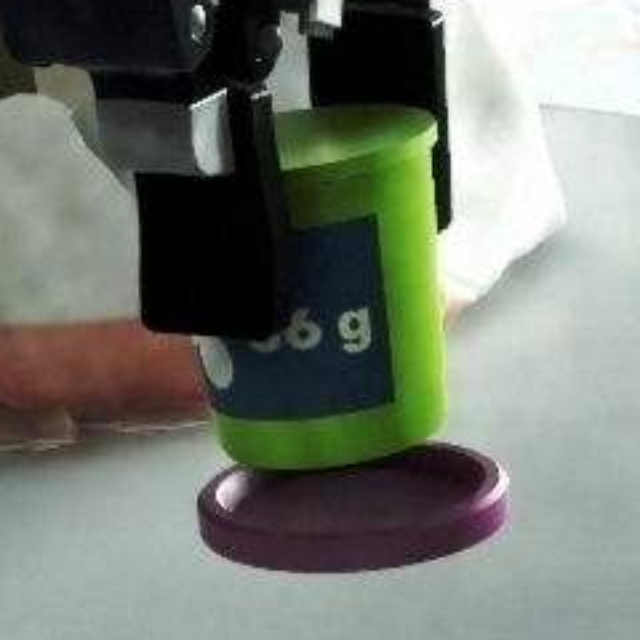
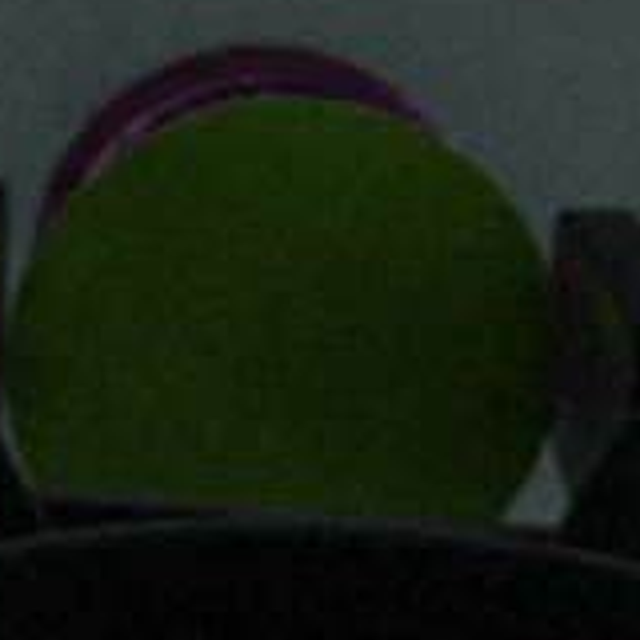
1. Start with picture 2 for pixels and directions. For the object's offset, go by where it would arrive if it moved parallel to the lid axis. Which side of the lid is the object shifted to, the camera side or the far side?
The camera side, 3 mm.
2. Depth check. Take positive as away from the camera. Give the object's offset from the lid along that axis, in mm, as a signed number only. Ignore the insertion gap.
-3
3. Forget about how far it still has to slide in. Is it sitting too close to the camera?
Yes
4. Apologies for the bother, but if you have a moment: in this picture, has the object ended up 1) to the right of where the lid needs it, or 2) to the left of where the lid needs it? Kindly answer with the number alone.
1
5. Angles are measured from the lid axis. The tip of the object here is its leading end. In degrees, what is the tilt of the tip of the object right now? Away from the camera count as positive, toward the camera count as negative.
+3.7°
